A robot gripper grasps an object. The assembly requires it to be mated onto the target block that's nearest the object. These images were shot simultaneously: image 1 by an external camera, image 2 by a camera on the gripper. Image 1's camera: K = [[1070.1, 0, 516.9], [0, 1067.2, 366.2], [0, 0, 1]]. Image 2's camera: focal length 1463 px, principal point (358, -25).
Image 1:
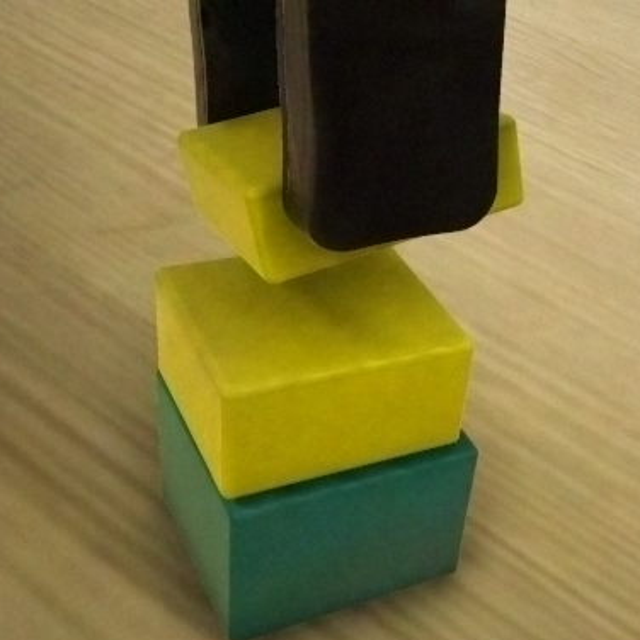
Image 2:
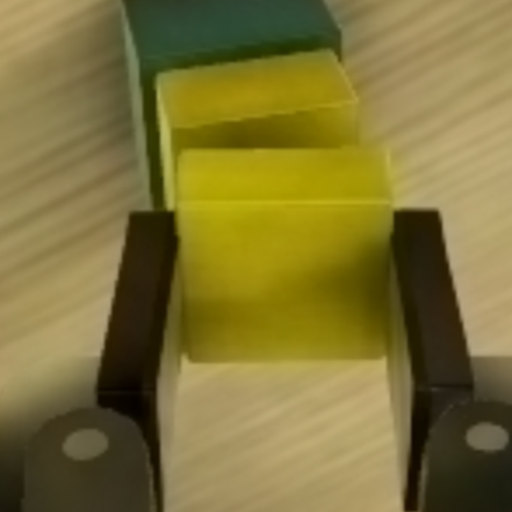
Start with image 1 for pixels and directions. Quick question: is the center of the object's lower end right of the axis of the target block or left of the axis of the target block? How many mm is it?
right, 4.3 mm
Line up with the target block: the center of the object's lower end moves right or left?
left
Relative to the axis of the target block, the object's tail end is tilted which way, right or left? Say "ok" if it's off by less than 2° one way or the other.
left
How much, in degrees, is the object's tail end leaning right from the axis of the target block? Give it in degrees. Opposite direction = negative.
-15
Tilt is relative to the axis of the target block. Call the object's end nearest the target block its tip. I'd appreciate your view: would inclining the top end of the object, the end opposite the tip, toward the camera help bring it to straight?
Yes
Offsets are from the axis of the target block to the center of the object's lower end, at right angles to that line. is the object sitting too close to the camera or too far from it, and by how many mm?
too far from the camera, 2.4 mm
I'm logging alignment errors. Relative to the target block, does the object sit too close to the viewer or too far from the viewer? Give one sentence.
It sits too far from the viewer.
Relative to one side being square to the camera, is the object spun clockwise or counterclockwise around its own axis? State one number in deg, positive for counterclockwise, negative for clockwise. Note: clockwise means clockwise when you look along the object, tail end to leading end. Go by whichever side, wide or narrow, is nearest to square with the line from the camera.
+19
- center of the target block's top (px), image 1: (314, 303)
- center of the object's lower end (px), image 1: (356, 211)
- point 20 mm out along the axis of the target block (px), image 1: (323, 158)
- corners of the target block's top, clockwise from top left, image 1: (151, 264), (384, 232), (480, 342), (223, 394)
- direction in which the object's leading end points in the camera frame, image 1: [0.11, 0.86, 0.50]
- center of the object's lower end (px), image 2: (285, 228)
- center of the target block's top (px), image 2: (271, 206)
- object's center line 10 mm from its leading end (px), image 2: (285, 283)
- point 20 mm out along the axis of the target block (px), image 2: (301, 290)
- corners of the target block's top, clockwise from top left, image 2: (169, 128), (362, 100), (363, 277), (183, 308)
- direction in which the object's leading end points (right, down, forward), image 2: [-0.04, -0.60, 0.80]
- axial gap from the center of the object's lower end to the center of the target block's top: 12.2 mm
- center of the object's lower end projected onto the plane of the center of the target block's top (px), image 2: (267, 179)
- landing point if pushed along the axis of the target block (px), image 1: (349, 295)
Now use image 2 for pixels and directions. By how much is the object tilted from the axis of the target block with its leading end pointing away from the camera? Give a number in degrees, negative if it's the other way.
-7
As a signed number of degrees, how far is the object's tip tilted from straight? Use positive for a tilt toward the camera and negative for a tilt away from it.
+7°
